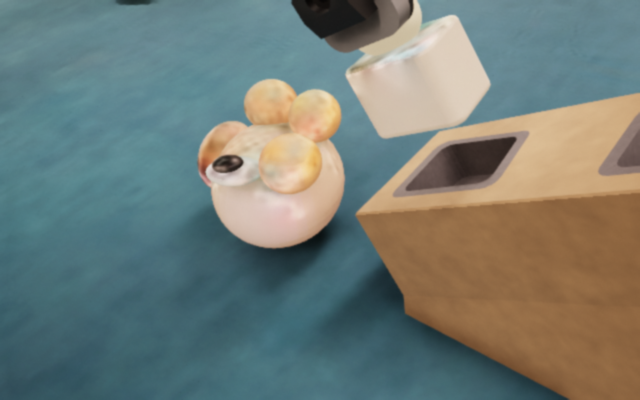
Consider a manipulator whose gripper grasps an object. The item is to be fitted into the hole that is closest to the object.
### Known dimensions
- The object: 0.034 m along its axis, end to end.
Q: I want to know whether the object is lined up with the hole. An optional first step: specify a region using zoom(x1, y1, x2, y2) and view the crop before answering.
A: zoom(280, 0, 640, 360)
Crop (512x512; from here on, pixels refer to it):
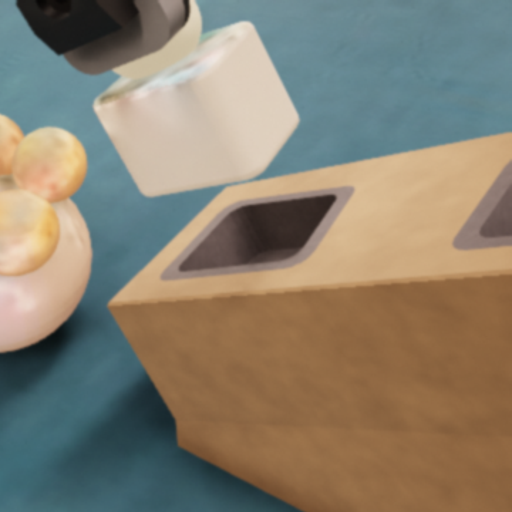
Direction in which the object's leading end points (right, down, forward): [0.50, 0.80, 0.33]
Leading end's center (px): (226, 159)
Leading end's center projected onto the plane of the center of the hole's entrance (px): (281, 263)
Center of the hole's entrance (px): (260, 231)
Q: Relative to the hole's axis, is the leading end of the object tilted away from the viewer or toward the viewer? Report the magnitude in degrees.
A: 1 degree away
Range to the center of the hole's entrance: 21.3 cm
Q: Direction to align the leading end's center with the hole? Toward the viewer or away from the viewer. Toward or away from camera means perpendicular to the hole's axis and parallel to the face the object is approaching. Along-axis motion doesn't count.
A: Away
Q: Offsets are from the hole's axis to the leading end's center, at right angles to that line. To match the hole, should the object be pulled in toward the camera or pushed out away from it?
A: Pushed out
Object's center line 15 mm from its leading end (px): (186, 84)
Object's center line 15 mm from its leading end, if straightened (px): (186, 83)
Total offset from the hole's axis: 19.2 mm
